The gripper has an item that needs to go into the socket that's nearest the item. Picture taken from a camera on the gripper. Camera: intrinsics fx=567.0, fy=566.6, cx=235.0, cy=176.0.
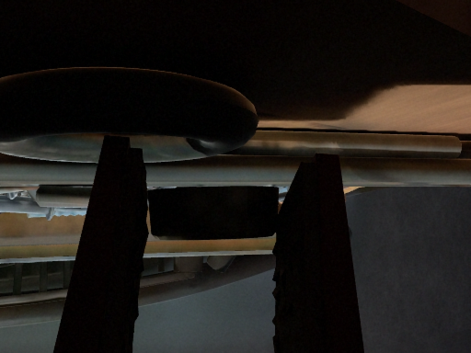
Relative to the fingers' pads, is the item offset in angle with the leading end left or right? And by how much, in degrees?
6° left
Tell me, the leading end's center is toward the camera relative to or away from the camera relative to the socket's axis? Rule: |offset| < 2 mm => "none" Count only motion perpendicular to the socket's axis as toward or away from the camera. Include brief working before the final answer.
Leading end at (213, 189), socket at (116, 149)
Gap along the axis ≈ 7.9 mm
Pushed straight in, it lands at (212, 145)
Its miss has a component of 4.0 px toward the camera
Scale that way ≈ 0.78 px/mm
Offset = 4.0 / 0.78 = 5.1 mm
Final answer: toward
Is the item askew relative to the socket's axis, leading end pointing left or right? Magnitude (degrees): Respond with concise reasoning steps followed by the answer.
Leading end at (213, 189)
10 mm back along its center line: (214, 246)
If it were straight, that would be at (214, 247)
The difference has a component of 0.3 px right
At about 5.73 px/mm, that's 0.3 / 5.73 = 0.1 mm
Its tail end leans asin(0.1 / 10) = 1° that way, so its leading end points left
Final answer: 1° left
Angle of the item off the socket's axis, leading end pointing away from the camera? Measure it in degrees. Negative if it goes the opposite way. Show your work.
Leading end at (213, 189)
10 mm back along its center line: (214, 246)
If it were straight, that would be at (214, 247)
The difference has a component of 0.1 px away from the camera
At about 0.54 px/mm, that's 0.1 / 0.54 = 0.2 mm
Its tail end leans asin(0.2 / 10) = 1° that way, so its leading end points toward the camera
Final answer: -1
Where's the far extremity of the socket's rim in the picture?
(122, 160)
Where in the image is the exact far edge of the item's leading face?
(208, 192)
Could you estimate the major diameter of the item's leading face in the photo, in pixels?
132
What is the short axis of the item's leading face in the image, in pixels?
6
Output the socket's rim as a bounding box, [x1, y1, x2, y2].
[19, 134, 207, 160]
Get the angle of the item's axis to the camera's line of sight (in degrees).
87
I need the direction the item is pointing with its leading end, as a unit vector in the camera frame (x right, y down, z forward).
[-0.03, -1.00, 0.07]
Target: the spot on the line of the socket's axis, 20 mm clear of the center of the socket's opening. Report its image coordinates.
(116, 260)
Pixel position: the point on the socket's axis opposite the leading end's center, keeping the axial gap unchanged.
(116, 192)
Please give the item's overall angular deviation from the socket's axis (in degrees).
1
